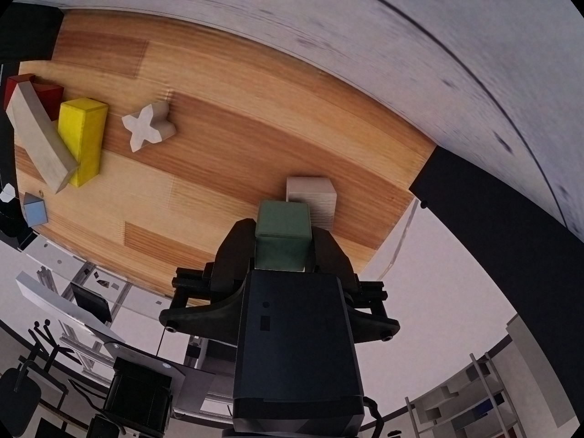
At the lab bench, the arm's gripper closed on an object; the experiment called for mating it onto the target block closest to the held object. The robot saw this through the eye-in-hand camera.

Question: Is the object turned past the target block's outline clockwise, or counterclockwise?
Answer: clockwise
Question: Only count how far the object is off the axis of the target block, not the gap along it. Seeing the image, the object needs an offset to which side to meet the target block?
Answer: The right
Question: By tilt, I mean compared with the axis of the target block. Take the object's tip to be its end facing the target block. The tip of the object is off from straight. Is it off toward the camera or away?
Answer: toward
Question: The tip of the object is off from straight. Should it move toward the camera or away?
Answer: away
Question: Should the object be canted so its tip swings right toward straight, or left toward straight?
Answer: Left
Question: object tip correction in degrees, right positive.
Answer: -3
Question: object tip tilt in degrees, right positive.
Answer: 3
